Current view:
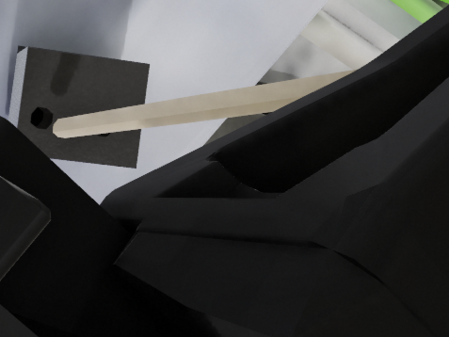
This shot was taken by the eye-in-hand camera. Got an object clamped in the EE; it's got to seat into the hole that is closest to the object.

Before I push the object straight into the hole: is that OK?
No. Swing the object's rear end 13° left and 5° down in the image, pivoting on its leading end. Move the object 4 mm left and 3 mm up in the image. Then slide it straight in.
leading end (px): (60, 128)
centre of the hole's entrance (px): (41, 118)
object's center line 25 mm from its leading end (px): (89, 124)
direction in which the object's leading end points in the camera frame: [-0.47, 0.07, 0.88]
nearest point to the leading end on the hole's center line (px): (47, 119)
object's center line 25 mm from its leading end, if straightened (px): (69, 131)
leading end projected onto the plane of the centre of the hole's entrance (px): (54, 126)
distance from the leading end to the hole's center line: 5 mm
